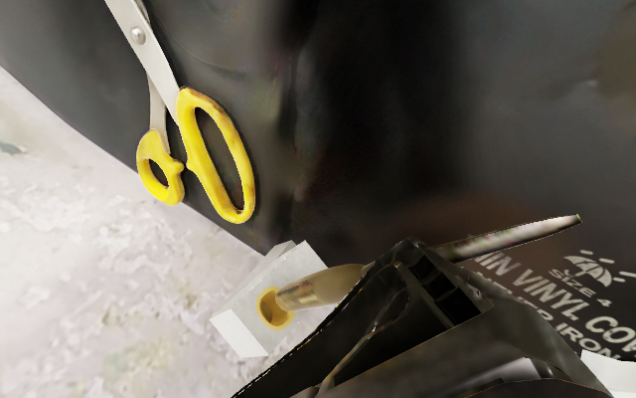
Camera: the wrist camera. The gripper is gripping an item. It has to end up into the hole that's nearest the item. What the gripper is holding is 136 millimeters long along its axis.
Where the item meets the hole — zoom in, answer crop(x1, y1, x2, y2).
crop(250, 250, 380, 380)
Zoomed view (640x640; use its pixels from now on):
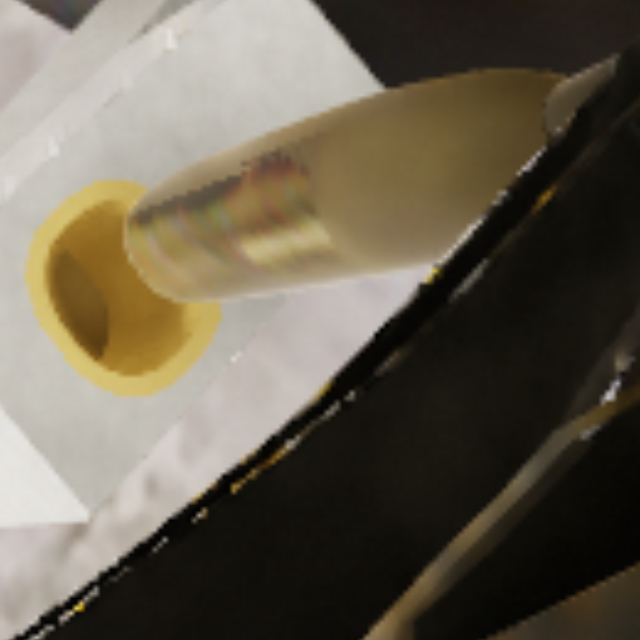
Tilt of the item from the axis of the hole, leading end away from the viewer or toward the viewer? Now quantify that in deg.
Away, 2.4 deg
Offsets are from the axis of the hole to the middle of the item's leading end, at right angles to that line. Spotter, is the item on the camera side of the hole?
No
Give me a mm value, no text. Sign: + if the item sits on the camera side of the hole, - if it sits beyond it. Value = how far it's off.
-5.3
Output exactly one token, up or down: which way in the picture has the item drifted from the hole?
up
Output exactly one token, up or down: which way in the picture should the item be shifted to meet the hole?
down
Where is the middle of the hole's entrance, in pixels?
[125, 286]
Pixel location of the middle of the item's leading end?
[172, 241]
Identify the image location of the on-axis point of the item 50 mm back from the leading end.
[419, 176]
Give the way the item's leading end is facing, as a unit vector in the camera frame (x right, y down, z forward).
[-0.45, 0.33, 0.83]
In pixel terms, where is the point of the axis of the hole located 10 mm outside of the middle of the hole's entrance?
[165, 271]
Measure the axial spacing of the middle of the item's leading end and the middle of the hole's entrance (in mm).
1.8 mm
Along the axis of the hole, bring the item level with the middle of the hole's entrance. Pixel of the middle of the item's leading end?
[165, 244]
